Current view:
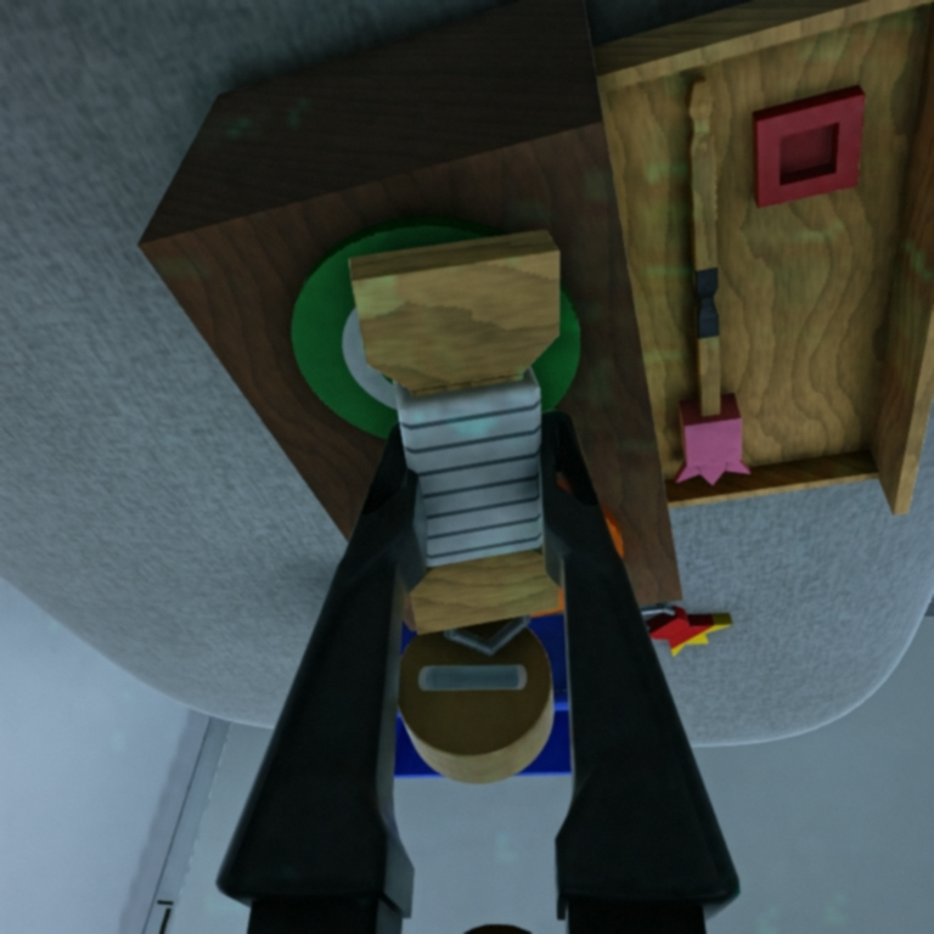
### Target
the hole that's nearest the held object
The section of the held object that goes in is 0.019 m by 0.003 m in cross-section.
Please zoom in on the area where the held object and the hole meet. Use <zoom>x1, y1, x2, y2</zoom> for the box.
<zoom>370, 380, 700, 710</zoom>
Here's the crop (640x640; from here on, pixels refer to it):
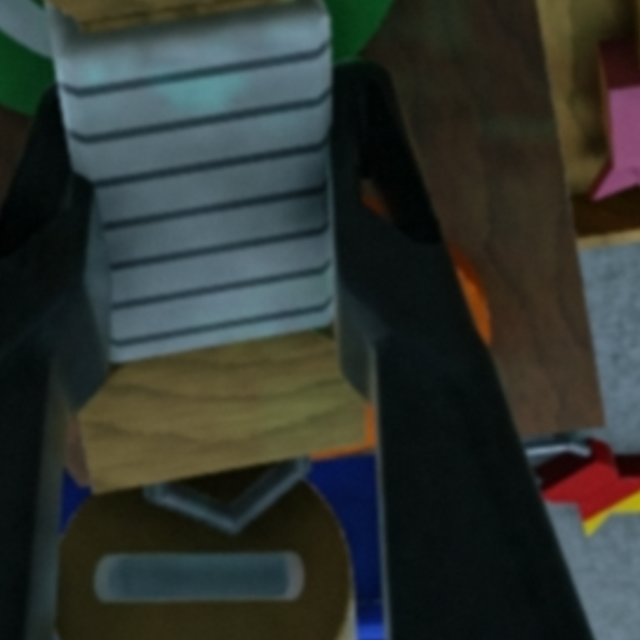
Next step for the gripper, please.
Swing the held object's back end 4° left and 9° toward the camera, pivoting on its leading end. Turn it 13° clockwise, as seen from its back end. Shift the held object 5.0 mm left and 4.3 mm toward the camera. Then guide it straight in.
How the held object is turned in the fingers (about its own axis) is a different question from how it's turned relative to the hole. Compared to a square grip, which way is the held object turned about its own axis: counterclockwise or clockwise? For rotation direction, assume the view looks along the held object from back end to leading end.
Counterclockwise
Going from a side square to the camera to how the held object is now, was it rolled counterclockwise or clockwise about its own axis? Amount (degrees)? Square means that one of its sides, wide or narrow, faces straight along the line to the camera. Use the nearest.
6° counterclockwise
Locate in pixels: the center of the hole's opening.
(198, 576)
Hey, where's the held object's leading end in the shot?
(232, 528)
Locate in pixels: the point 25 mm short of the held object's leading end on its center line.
(219, 384)
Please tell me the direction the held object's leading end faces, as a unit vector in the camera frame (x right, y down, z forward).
[0.08, 0.76, 0.65]
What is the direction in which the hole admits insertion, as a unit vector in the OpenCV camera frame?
[0.11, 0.64, 0.76]
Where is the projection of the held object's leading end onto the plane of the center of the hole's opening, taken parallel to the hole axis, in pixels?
(233, 533)
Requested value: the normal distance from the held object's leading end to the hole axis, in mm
6.6
